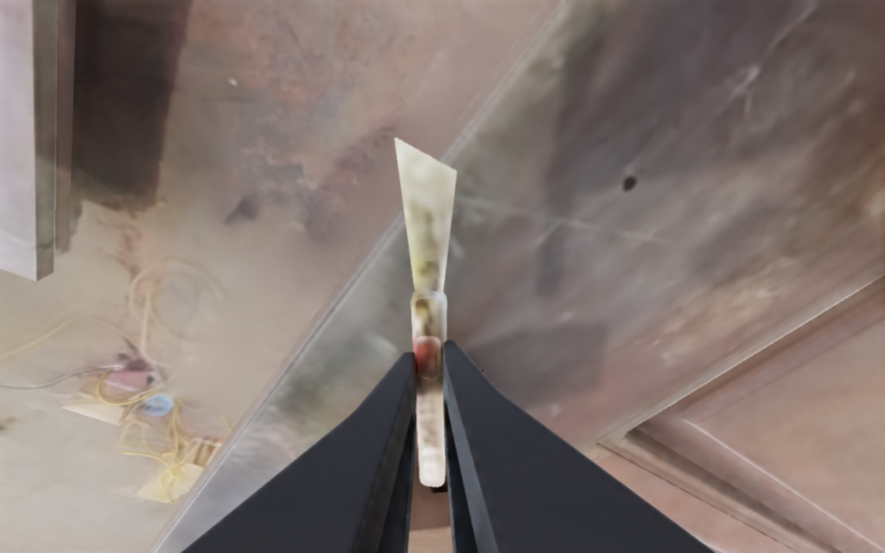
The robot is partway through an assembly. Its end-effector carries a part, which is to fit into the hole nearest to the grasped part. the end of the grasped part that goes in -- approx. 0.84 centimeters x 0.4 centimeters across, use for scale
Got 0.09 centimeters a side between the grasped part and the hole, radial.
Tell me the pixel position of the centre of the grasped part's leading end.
(432, 482)

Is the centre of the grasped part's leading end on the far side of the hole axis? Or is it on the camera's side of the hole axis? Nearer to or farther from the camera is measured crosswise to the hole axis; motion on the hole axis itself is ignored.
Camera's side

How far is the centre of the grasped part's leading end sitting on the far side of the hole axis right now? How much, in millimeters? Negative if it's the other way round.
-8.4

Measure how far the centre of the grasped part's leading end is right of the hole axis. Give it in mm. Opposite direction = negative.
-3.5

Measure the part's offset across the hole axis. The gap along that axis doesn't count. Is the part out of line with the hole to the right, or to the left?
left

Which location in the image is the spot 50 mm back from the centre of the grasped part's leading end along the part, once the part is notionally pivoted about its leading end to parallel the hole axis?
(404, 379)

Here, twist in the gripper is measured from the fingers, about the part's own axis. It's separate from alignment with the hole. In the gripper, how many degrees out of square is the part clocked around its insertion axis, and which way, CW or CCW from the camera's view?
8° CW

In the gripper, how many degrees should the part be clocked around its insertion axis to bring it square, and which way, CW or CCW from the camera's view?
8° CCW

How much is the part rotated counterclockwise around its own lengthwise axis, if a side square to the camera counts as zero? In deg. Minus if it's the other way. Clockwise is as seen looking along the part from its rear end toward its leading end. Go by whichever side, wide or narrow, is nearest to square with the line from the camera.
-9

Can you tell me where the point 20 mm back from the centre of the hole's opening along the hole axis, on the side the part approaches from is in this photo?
(436, 454)

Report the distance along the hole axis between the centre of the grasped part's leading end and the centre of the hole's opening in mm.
19.3 mm

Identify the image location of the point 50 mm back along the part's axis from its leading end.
(430, 371)

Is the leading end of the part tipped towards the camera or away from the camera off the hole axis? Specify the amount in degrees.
Towards, 1 degree

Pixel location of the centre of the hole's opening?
(443, 484)

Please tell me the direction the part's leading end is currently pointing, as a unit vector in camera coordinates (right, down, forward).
[0.00, 0.88, 0.48]

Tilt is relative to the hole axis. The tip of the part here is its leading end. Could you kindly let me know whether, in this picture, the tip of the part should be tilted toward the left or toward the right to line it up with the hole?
The tip should be tilted toward the right.

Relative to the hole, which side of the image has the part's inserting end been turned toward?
Left

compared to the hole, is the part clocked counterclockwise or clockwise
clockwise

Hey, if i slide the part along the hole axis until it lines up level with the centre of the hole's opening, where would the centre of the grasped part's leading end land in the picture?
(440, 510)
